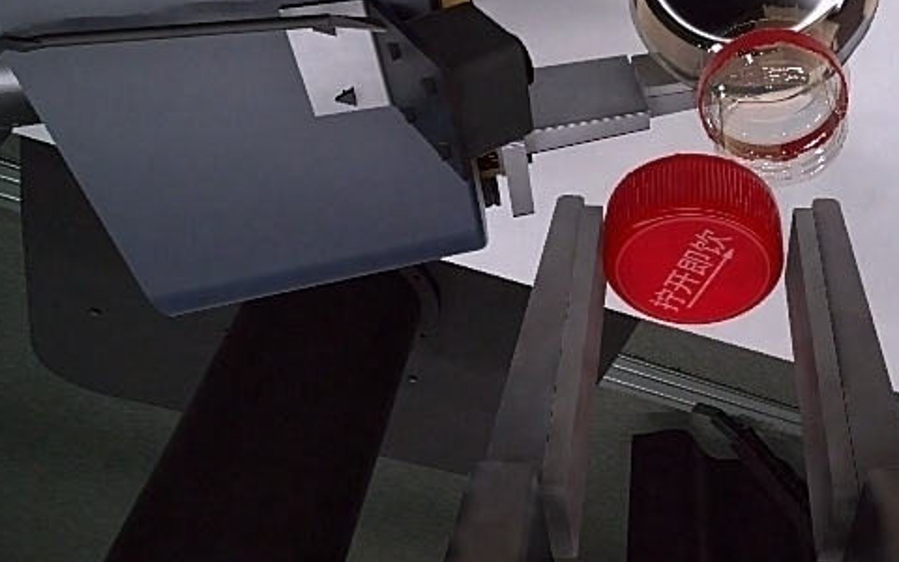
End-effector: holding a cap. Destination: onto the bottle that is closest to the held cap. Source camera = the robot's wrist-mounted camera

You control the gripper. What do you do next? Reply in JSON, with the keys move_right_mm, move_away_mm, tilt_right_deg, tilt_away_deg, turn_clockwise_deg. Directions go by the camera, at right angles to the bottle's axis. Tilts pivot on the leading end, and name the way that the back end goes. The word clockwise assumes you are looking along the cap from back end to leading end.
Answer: {"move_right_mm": 16.9, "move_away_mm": 0.1, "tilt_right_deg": 1, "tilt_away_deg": -1, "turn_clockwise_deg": 0}
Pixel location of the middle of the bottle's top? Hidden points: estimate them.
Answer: (778, 139)
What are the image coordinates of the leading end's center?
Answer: (692, 217)
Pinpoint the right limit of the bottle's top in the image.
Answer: (846, 133)
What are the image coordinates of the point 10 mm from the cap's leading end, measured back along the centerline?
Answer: (692, 260)
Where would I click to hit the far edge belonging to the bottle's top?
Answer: (781, 188)
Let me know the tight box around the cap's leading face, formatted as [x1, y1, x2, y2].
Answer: [606, 151, 778, 275]
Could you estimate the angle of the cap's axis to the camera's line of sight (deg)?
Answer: 44.5
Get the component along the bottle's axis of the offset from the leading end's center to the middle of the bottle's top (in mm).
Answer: 19
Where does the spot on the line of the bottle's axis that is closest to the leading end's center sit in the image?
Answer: (790, 209)
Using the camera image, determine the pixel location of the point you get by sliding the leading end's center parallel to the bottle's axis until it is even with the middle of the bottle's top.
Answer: (690, 147)
